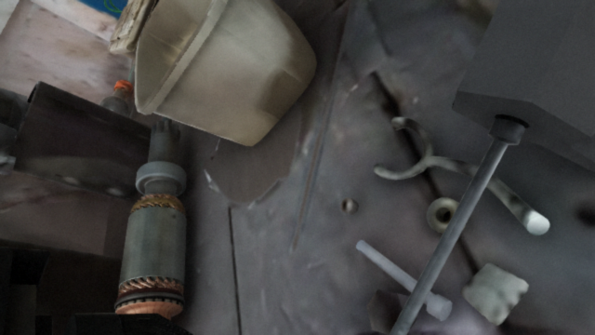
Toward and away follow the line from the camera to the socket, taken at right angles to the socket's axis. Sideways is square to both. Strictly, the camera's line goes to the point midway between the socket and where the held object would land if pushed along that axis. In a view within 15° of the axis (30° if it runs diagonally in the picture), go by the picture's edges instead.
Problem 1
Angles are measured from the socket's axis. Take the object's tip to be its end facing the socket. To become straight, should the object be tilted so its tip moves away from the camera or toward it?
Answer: It should be tilted so its tip moves away from the camera.
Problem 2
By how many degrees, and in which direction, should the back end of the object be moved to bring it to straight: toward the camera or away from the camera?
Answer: 4°, toward the camera
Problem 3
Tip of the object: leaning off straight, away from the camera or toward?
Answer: Toward
